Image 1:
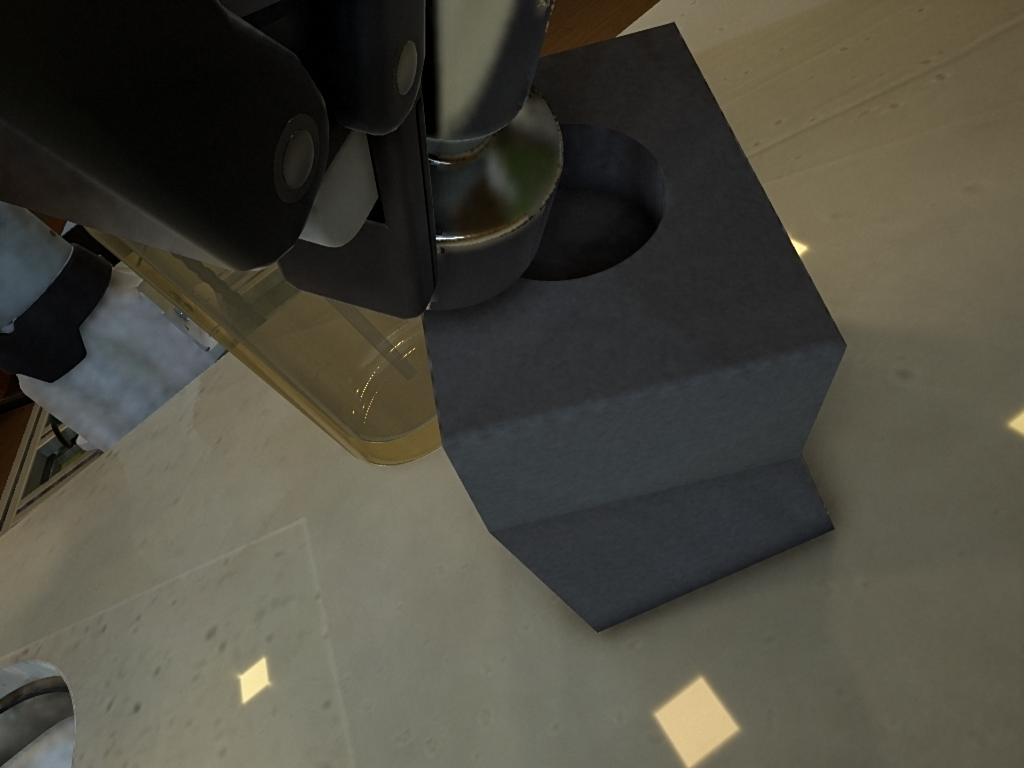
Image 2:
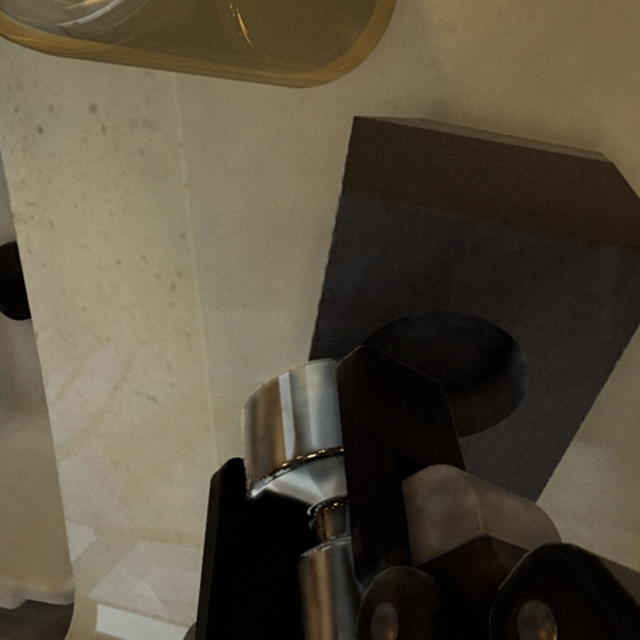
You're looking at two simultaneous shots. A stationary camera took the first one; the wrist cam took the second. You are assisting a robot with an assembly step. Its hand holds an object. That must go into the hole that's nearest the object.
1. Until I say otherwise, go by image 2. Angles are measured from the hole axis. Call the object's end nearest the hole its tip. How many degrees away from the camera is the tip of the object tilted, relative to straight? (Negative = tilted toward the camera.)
-13°
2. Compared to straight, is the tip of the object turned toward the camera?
Yes
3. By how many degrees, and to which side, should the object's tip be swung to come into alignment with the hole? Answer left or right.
13 degrees, right
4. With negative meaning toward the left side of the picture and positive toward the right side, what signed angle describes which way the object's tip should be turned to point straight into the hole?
+13°
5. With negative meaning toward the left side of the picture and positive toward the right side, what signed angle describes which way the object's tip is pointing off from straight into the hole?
-13°
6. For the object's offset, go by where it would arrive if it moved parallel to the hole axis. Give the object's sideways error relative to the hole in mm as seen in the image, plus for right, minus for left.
-22.3 mm
